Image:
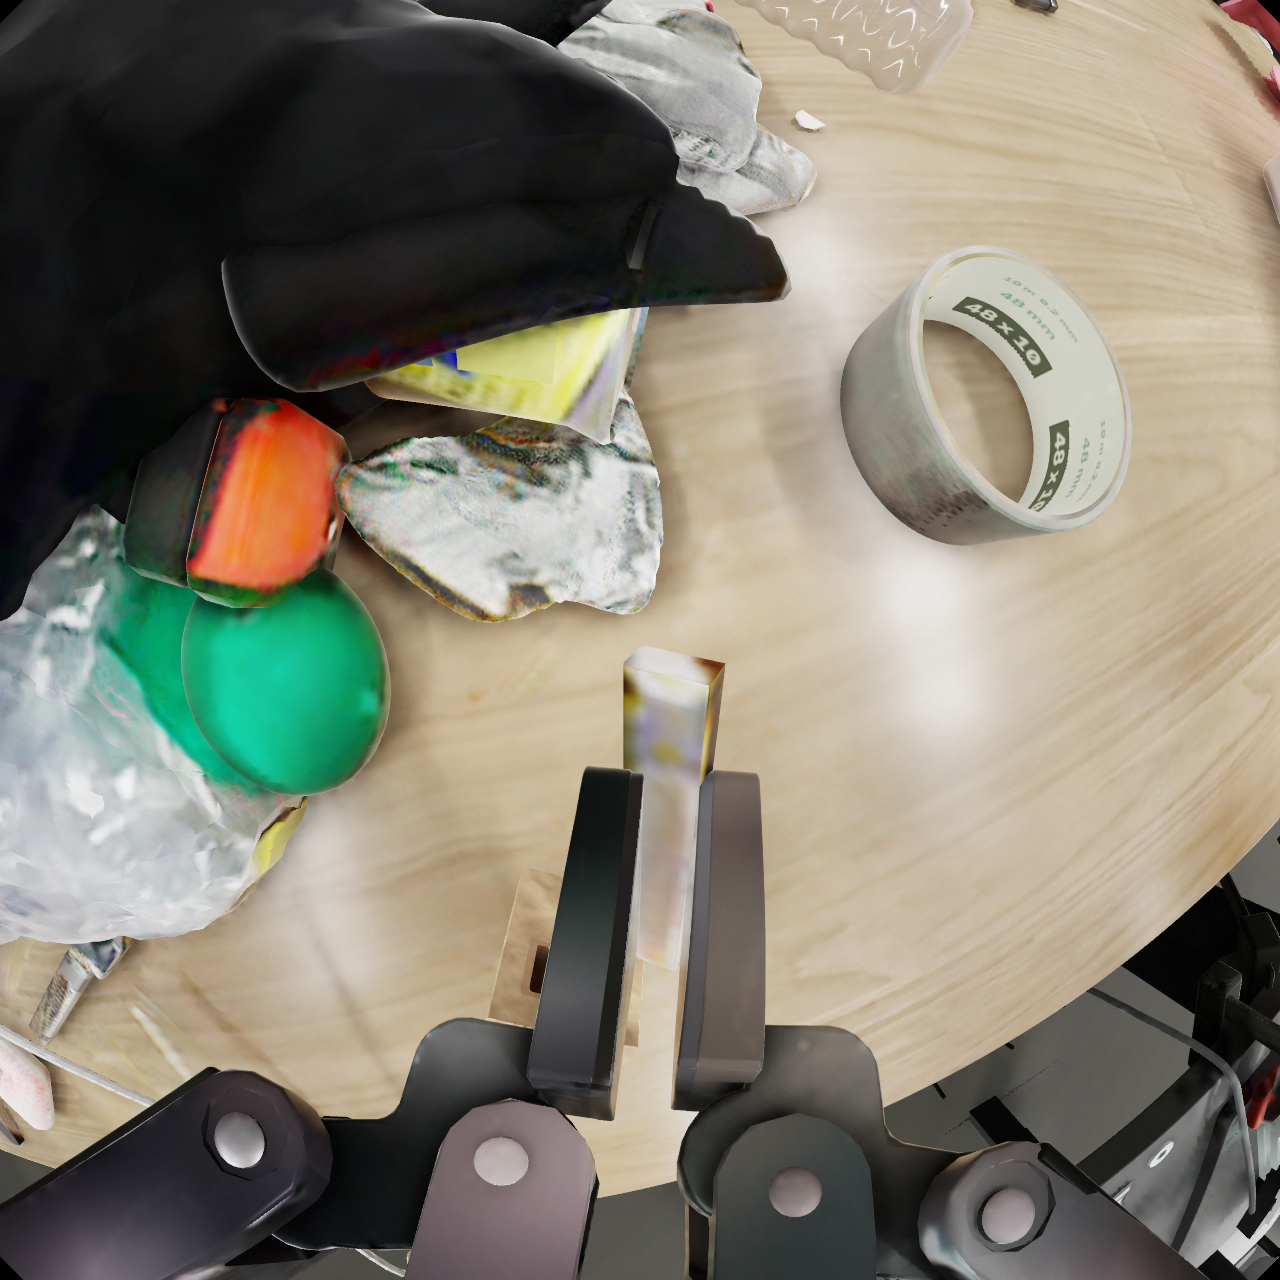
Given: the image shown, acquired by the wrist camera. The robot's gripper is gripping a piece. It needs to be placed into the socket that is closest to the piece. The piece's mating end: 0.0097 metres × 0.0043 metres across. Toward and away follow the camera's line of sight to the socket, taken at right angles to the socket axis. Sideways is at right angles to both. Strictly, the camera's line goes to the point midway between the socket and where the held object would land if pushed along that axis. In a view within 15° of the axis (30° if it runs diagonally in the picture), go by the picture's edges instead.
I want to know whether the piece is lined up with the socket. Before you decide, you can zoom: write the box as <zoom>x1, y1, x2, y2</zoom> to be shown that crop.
<zoom>460, 720, 890, 1150</zoom>
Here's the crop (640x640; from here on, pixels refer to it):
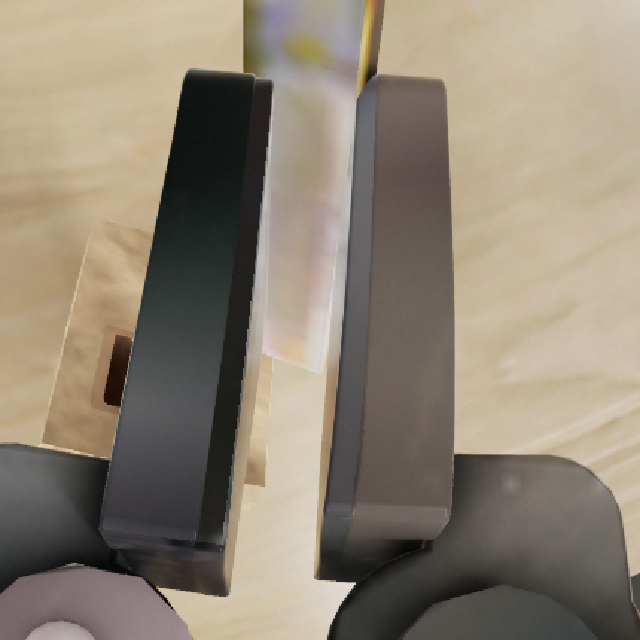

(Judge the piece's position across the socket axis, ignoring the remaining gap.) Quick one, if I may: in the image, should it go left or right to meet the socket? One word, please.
left

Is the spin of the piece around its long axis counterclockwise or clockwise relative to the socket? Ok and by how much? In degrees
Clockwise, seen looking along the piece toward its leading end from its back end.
23° clockwise

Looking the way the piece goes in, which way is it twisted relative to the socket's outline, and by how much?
Clockwise, 23°

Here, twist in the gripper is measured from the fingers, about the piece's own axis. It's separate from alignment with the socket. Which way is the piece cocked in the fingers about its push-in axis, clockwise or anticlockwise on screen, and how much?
clockwise, 22°

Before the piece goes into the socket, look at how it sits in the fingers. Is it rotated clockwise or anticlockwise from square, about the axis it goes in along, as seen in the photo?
It's rotated clockwise from square.

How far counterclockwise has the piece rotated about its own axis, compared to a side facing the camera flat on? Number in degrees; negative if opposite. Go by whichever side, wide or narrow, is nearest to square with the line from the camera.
-23

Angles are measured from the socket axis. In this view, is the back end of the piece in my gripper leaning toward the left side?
Yes

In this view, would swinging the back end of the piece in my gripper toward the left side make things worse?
Yes

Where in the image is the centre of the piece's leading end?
(289, 348)

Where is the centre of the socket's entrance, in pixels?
(171, 381)

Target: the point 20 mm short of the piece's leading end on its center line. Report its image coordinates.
(295, 245)

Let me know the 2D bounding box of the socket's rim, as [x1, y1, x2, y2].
[102, 334, 237, 429]

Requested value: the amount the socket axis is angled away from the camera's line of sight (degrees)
28

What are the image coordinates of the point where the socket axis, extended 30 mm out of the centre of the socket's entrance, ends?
(231, 247)

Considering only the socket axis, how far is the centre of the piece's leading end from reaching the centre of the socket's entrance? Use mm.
13.3 mm

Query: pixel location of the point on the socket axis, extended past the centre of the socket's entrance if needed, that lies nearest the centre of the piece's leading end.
(194, 330)

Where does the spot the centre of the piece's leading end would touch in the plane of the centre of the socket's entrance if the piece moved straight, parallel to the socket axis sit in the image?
(258, 398)
